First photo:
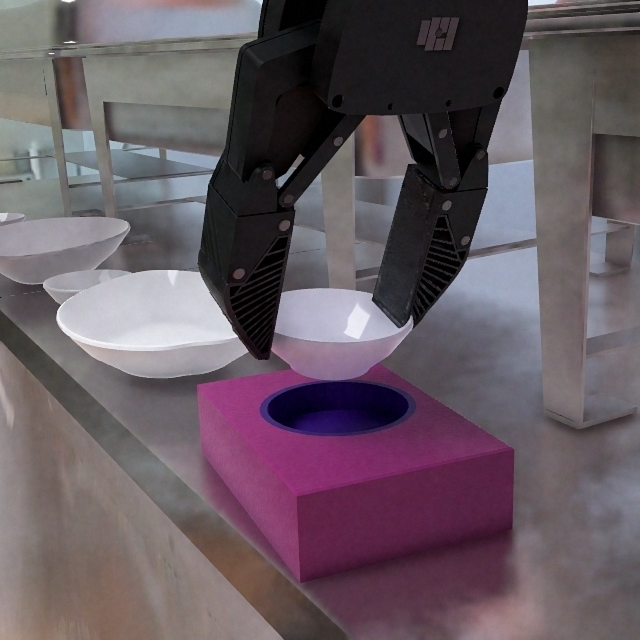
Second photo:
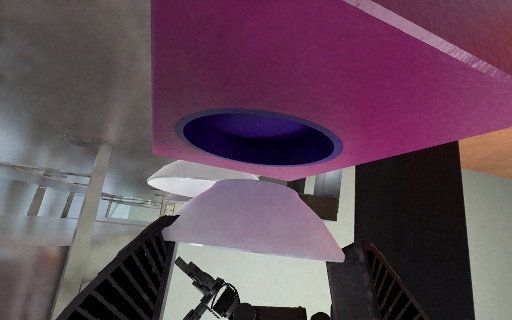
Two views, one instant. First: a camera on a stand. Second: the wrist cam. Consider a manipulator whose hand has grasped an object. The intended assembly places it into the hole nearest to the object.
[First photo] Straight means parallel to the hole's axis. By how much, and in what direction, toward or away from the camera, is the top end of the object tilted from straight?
4.2° toward the camera

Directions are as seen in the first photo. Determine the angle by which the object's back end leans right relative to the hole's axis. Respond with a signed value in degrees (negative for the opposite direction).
+3.9

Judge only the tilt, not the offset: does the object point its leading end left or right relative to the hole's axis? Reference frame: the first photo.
left

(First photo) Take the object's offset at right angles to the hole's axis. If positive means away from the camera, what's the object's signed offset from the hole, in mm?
+1.2 mm

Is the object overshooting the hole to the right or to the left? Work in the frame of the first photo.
left
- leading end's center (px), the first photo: (329, 364)
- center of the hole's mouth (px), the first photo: (337, 405)
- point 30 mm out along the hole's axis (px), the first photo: (335, 341)
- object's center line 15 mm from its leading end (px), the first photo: (331, 332)
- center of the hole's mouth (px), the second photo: (257, 146)
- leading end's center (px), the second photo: (255, 191)
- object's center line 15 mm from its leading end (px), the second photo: (251, 227)
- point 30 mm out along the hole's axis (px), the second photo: (249, 216)
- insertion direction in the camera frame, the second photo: [0.12, -0.96, 0.26]
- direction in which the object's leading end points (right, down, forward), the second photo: [0.11, -0.93, 0.35]
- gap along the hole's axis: 19.2 mm
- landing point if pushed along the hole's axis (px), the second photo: (260, 148)
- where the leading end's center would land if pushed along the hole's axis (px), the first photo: (331, 404)

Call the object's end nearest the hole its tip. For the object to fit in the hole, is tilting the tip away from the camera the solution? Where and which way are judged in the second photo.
No
